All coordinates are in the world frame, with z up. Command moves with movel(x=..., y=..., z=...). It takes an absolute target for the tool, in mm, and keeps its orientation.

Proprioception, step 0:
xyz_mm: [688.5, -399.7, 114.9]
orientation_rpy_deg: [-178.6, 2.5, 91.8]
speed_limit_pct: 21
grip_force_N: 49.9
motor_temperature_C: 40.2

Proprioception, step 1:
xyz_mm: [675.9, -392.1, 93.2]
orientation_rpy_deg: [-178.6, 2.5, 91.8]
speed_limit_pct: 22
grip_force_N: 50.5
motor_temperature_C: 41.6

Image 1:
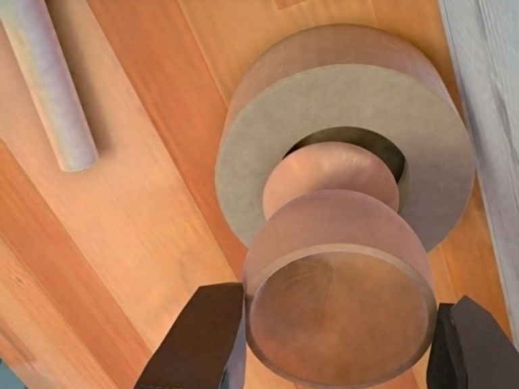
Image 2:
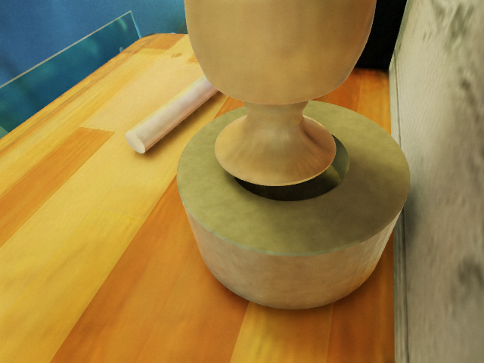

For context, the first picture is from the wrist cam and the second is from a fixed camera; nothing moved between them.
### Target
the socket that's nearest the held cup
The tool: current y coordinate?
-392.1

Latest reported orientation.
[-178.6, 2.5, 91.8]

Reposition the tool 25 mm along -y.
movel(x=675.9, y=-417.1, z=93.2)

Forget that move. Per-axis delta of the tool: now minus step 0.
[-12.6, 7.6, -21.7]
